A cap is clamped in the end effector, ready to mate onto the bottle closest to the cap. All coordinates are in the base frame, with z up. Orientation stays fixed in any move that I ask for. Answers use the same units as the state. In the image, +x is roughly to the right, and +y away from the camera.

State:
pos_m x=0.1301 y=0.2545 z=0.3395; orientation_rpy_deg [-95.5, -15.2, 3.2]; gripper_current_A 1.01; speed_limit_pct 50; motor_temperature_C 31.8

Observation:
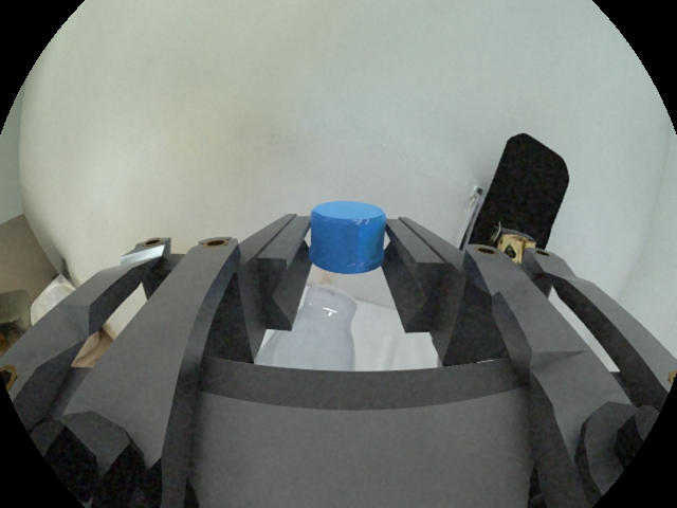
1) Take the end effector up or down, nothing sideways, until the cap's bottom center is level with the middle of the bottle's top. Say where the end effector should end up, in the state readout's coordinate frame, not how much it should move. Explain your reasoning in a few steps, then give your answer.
Now at x=0.1301 y=0.2545 z=0.3395
Move by x=0.0000 y=0.0000 z=-0.0247
x: 0.1301 + 0.0000 = 0.1301
y: 0.2545 + 0.0000 = 0.2545
z: 0.3395 - 0.0247 = 0.3148
So: x=0.1301 y=0.2545 z=0.3148
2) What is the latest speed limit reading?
50%
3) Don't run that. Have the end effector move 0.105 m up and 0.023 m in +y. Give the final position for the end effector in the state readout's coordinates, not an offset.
x=0.1301 y=0.2775 z=0.4445
